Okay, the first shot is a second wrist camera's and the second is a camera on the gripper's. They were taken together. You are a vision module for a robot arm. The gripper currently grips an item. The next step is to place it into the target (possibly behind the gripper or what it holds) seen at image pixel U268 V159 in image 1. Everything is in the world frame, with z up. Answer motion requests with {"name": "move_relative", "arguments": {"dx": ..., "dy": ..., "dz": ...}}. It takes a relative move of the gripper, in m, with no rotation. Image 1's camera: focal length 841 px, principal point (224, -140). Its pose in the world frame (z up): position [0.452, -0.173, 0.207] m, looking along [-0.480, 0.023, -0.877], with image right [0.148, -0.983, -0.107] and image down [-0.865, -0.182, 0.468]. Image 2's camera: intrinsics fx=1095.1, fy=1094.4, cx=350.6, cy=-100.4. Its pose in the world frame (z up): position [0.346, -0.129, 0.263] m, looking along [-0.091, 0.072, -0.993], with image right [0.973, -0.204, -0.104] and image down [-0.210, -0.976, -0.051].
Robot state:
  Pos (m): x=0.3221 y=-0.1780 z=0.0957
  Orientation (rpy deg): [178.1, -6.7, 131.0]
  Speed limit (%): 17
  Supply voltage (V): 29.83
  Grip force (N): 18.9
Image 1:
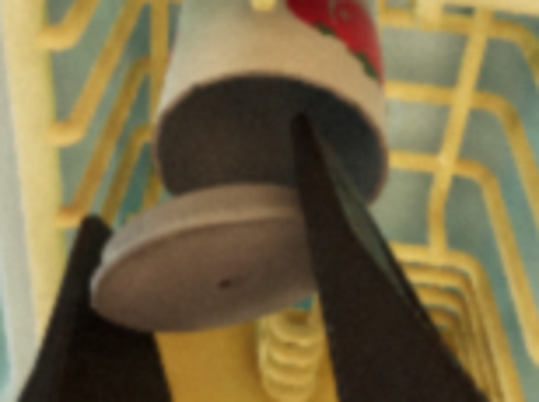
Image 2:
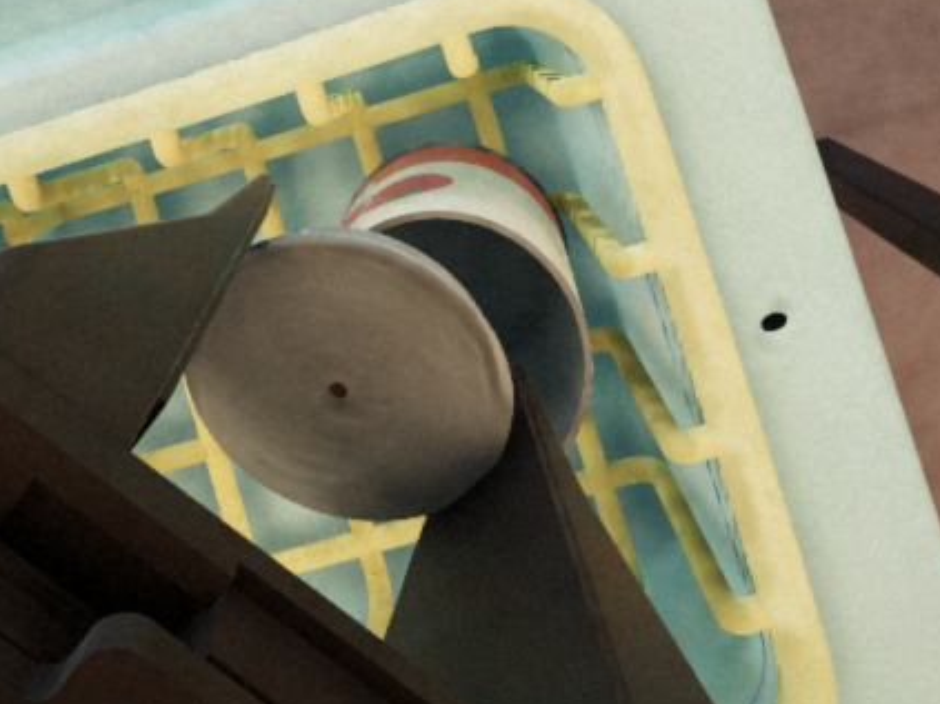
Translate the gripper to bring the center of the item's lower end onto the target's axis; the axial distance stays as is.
{"name": "move_relative", "arguments": {"dx": 0.0112, "dy": -0.0068, "dz": 0.0000}}
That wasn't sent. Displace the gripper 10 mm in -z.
{"name": "move_relative", "arguments": {"dx": 0.0000, "dy": 0.0000, "dz": -0.0100}}
